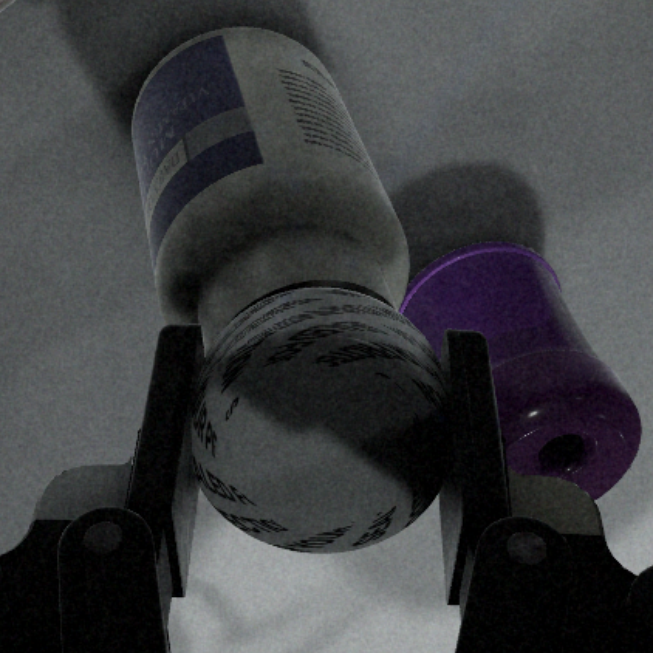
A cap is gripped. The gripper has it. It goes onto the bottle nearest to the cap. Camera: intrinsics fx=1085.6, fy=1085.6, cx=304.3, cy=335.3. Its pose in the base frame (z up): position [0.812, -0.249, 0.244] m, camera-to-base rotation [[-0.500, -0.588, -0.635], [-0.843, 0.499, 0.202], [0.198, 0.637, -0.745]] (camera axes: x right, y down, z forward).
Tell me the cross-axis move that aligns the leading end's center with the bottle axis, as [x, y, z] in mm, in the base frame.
[0.4, 0.1, 0.0]

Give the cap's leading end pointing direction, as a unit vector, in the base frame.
[-0.32, -0.07, -0.94]

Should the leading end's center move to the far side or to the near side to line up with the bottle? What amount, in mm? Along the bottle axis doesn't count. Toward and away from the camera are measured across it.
near side, 0.3 mm

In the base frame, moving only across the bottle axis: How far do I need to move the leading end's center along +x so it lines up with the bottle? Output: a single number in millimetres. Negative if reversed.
0.4

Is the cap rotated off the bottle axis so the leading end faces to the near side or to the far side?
far side

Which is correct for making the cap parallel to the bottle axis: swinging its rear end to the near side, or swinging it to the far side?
far side

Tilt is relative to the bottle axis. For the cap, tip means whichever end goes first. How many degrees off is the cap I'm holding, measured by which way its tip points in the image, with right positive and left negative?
10°
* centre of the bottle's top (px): (309, 360)
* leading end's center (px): (321, 394)
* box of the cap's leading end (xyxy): [201, 284, 443, 494]
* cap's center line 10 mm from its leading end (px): (320, 427)
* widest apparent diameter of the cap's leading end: 242 px
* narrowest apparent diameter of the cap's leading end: 209 px
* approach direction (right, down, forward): [-0.20, -0.64, 0.75]
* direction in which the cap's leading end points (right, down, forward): [0.04, -0.45, 0.89]
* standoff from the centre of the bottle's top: 8.3 mm
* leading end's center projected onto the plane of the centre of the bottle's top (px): (311, 361)
